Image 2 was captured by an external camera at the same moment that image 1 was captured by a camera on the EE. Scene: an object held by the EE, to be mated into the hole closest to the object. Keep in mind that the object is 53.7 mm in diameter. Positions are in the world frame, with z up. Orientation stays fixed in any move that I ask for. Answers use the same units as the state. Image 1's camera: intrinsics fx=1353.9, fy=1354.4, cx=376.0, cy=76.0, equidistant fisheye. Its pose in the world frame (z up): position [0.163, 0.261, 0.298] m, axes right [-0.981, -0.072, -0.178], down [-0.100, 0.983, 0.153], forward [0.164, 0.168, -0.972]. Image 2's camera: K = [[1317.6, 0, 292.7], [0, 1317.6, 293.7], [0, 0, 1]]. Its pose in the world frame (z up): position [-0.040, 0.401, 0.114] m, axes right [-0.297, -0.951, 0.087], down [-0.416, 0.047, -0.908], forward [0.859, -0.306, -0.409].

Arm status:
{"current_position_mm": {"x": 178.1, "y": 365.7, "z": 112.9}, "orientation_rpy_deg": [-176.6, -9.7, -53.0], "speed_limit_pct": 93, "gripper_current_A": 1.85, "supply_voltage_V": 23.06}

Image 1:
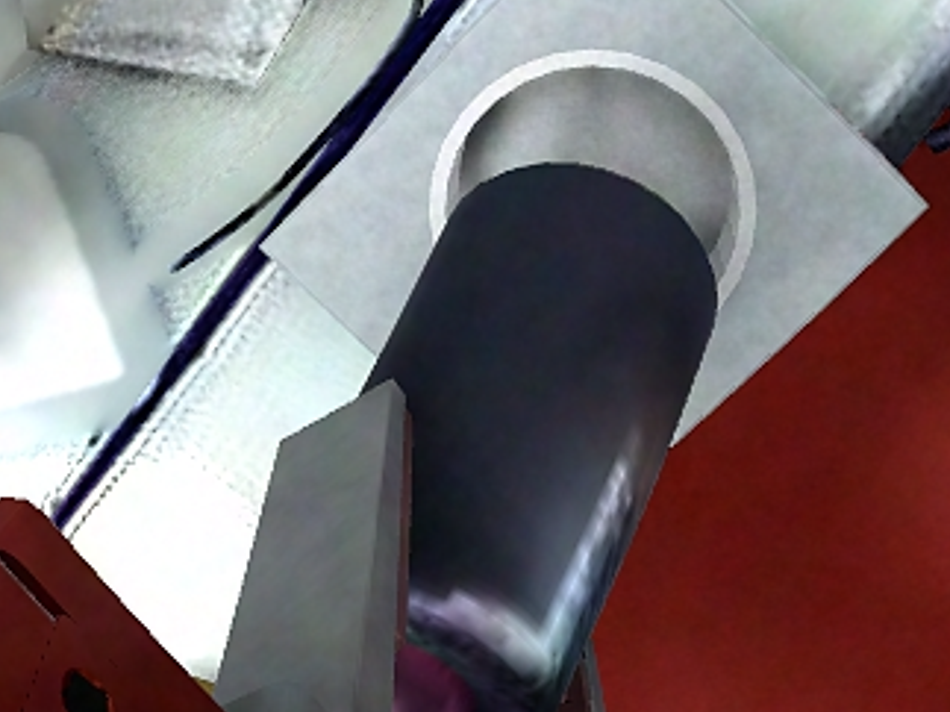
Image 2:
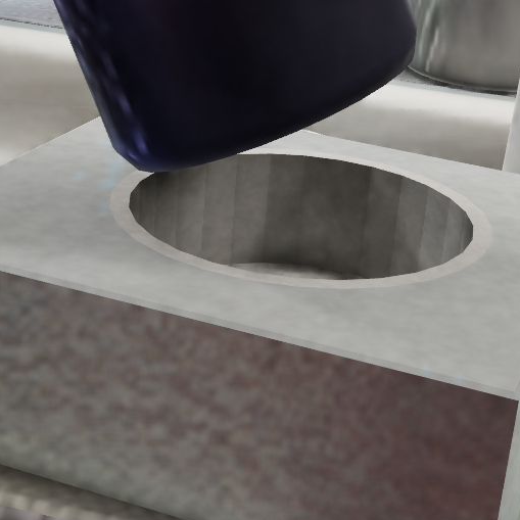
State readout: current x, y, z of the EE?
{"x": 178.1, "y": 365.7, "z": 112.9}

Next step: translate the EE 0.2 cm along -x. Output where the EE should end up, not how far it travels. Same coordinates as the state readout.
{"x": 176.1, "y": 365.7, "z": 112.9}
